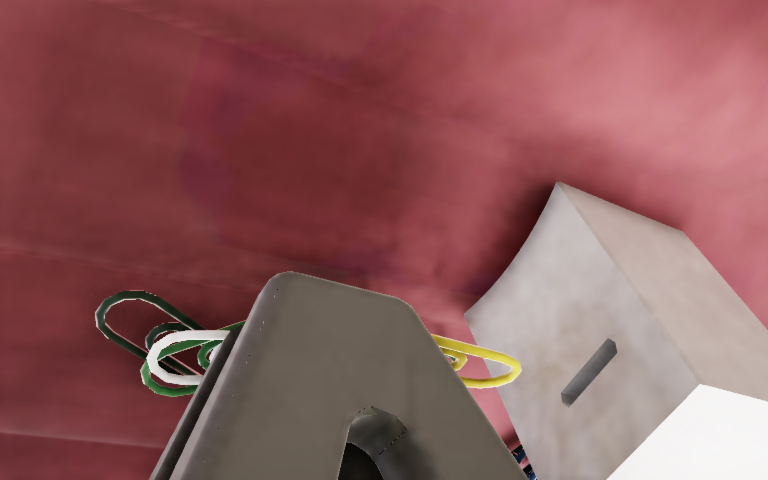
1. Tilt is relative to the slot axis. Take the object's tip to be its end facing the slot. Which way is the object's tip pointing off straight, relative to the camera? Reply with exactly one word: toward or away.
toward
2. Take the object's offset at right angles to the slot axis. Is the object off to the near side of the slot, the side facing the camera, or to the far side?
far
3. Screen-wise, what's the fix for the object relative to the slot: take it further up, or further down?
Take it further up on the screen.
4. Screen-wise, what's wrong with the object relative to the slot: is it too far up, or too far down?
It's too far down on the screen.
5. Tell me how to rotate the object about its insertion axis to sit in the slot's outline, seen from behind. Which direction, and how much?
Counterclockwise, 23 degrees
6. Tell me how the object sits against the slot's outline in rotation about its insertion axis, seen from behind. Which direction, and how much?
Clockwise, 23 degrees
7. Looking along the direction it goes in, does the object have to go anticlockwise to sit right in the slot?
Yes
